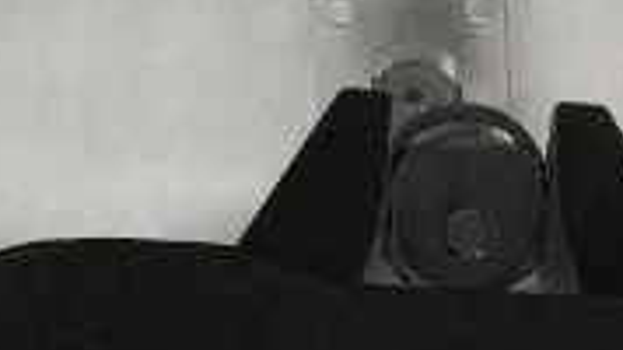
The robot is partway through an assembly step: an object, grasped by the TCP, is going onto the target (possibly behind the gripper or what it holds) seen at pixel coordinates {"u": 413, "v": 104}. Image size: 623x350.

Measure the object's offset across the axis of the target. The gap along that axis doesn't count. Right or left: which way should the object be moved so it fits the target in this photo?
left
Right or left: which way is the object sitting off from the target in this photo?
right
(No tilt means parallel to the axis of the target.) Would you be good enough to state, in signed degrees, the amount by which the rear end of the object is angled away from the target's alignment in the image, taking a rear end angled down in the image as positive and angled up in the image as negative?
-2.5°
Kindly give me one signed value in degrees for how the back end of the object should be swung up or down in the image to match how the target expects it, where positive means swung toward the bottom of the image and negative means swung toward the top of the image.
+2.5°
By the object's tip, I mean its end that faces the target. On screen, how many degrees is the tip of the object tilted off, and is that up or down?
2.5°, down
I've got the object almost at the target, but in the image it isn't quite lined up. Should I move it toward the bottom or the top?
top
